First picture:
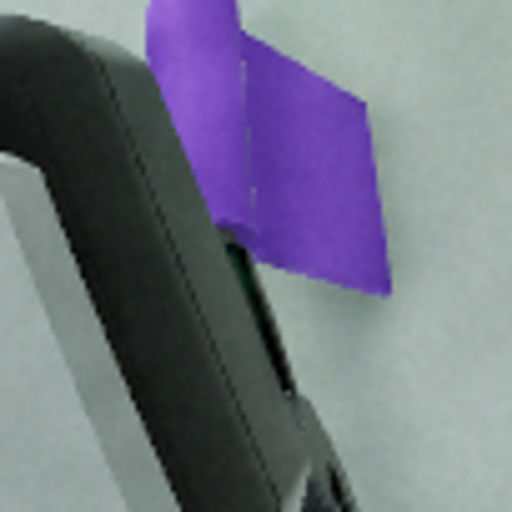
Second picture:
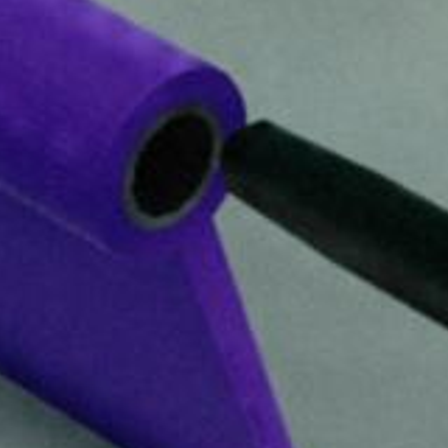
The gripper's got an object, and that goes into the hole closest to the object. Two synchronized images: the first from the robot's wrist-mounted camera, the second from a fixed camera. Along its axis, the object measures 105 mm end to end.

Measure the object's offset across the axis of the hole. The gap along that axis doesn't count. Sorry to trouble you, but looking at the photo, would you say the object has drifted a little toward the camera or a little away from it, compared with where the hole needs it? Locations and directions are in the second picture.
away
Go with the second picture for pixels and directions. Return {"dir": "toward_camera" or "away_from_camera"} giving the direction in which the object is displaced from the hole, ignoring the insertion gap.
{"dir": "away_from_camera"}
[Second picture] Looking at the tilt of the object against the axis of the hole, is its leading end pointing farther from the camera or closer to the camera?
Closer
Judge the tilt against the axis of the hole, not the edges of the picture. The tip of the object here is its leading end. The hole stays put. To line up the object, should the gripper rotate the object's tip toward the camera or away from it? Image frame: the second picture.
Rotate the tip 13.8° away from the camera.
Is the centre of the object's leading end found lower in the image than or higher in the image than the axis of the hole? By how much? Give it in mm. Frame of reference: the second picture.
4.5 mm higher
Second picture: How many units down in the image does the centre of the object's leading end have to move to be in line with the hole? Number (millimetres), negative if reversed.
4.5
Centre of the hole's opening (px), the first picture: [203, 239]
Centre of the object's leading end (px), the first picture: [226, 245]
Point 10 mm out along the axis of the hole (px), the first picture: [206, 287]
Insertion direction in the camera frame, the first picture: [-0.06, -0.88, 0.48]
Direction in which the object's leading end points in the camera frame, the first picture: [-0.28, -0.88, 0.39]
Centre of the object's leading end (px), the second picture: [231, 146]
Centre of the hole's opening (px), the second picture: [173, 165]
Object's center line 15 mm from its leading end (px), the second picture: [354, 215]
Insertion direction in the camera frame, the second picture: [-0.72, -0.44, 0.53]
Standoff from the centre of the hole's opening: 2.8 mm
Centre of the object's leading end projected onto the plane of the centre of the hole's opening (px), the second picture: [211, 135]
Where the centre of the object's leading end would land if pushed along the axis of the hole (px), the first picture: [225, 232]
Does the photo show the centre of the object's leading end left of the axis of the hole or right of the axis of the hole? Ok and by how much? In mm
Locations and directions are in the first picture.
4.4 mm right
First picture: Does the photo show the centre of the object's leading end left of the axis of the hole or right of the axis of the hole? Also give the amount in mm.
4.4 mm right
